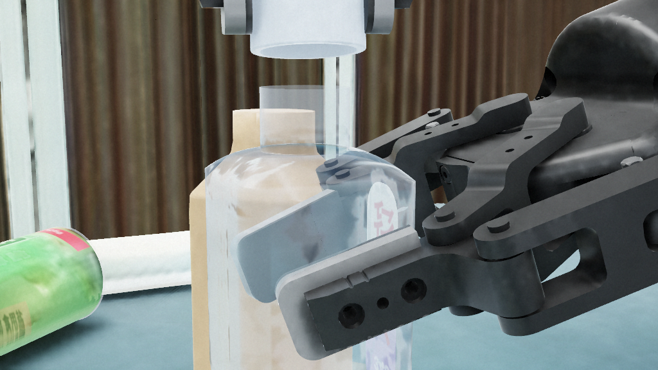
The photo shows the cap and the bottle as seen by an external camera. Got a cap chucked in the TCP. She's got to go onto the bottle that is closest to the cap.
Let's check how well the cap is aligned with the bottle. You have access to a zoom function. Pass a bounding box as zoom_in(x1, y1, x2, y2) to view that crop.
zoom_in(130, 0, 420, 290)
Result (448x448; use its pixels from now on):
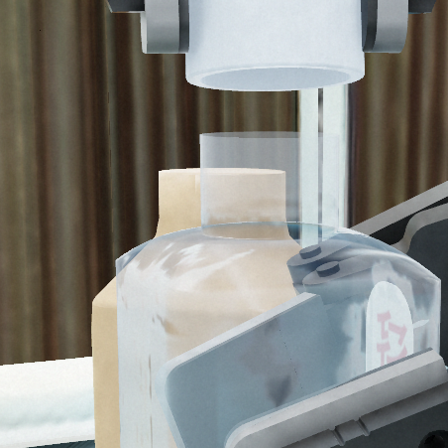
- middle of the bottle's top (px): (269, 229)
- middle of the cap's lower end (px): (275, 79)
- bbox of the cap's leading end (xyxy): [186, 65, 364, 91]
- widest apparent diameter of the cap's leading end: 178 px
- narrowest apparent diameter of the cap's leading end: 26 px
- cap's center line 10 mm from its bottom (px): (273, 18)
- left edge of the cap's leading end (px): (186, 81)
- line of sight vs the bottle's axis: 83 degrees
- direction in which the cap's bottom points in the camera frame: [0.03, 1.00, 0.03]
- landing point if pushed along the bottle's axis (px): (276, 235)
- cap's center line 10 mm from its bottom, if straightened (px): (275, 17)
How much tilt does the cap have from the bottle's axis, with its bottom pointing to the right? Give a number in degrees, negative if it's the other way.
1
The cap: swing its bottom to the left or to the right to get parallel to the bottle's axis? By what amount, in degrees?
left, 1 degree
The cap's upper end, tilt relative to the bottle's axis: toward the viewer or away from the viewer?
away
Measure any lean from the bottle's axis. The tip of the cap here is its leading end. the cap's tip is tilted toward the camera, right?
yes
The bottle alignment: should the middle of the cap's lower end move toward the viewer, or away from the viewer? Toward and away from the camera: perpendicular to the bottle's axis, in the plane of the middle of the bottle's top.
away
